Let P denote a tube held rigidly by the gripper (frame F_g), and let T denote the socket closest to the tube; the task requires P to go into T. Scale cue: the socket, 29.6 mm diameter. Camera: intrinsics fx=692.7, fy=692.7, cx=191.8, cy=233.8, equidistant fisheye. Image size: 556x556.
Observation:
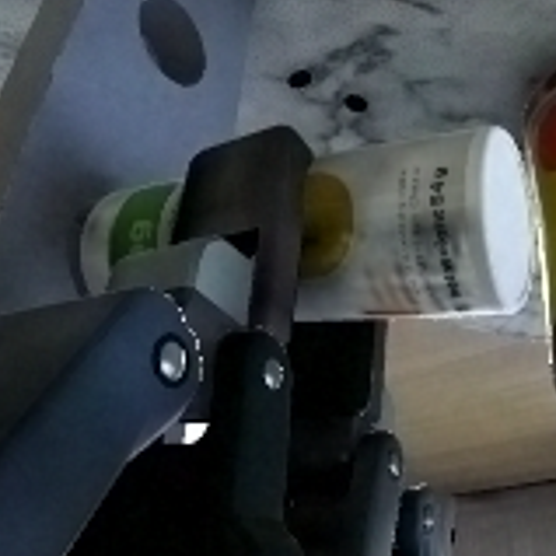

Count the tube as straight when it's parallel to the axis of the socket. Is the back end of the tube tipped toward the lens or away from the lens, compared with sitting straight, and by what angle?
Toward the lens, 5.9°
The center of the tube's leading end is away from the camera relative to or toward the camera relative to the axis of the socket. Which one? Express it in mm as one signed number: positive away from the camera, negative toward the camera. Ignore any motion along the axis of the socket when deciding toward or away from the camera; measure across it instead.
-1.5
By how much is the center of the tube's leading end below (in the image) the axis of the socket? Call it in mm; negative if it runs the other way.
-0.4
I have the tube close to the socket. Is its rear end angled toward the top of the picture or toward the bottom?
Bottom
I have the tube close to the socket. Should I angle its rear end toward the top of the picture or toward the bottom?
Top
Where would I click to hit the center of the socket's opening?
(116, 261)
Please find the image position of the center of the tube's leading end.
(130, 255)
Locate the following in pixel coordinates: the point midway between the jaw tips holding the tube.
(296, 199)
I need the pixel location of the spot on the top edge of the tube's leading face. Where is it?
(118, 191)
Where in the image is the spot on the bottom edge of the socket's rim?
(134, 324)
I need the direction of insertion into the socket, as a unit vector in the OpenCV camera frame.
[-0.78, 0.22, 0.59]
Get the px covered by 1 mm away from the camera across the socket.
3.0
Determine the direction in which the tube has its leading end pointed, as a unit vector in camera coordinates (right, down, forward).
[-0.74, 0.08, 0.67]
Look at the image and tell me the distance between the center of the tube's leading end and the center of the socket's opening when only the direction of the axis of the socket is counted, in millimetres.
5.9 mm
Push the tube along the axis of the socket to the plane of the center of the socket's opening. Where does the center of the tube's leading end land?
(111, 261)
